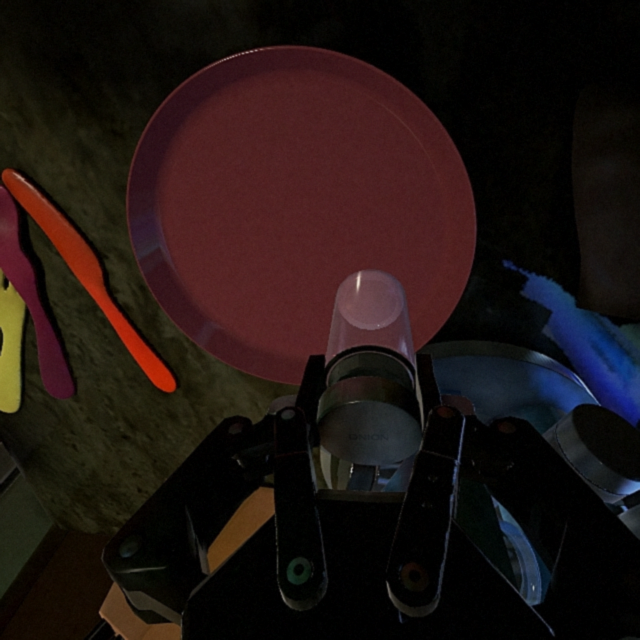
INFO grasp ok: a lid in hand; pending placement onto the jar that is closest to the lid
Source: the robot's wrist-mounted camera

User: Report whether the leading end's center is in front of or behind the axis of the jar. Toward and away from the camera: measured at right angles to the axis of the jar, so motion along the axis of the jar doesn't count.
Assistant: Behind

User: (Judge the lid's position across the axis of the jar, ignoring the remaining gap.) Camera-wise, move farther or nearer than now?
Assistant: Nearer

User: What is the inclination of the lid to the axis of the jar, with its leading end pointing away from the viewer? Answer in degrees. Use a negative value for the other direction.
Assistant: -6.3

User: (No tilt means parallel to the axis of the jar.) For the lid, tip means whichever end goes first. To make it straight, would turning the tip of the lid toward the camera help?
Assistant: No

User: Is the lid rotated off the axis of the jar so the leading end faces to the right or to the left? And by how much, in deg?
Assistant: Right, 0.6°

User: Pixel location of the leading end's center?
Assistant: [368, 411]

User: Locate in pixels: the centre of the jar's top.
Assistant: [369, 400]

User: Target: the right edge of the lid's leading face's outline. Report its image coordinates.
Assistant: [420, 413]

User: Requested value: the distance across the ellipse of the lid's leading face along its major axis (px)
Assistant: 103 px

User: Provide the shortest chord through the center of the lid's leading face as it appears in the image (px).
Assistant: 65 px

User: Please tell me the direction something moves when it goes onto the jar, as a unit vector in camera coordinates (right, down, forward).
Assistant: [0.11, -0.53, 0.84]

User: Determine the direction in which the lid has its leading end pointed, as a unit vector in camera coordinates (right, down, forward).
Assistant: [0.11, -0.62, 0.77]

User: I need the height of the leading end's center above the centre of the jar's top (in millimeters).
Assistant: 3.2 mm

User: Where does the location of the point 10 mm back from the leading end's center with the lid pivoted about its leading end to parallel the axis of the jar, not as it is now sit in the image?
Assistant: [368, 429]

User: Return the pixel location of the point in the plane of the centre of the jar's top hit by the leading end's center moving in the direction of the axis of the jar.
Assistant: [368, 405]

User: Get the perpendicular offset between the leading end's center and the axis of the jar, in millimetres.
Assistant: 3.1 mm
